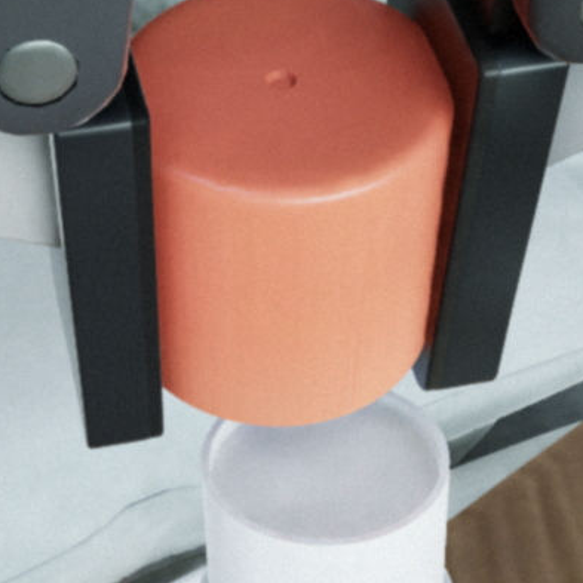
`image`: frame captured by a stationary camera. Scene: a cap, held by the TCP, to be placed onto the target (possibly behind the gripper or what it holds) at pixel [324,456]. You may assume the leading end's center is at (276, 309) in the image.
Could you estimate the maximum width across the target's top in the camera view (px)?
249 px

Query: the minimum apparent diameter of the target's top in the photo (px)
167 px

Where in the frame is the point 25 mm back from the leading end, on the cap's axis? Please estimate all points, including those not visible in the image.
(280, 87)

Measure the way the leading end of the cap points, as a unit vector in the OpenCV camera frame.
[0.03, 0.66, 0.75]

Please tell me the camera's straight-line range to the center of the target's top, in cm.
13.9 cm

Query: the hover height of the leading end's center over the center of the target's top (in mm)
14.6 mm

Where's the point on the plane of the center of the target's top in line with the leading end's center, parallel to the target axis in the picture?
(279, 433)

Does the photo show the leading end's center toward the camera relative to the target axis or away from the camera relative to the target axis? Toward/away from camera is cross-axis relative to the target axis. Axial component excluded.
Away

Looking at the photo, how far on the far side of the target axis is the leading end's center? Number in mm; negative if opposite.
3.3

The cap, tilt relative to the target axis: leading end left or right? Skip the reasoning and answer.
Left

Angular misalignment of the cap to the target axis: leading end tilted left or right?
Left

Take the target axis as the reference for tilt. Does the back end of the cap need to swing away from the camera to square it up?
Yes

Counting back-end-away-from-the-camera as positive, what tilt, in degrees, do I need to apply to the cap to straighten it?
11.1 degrees
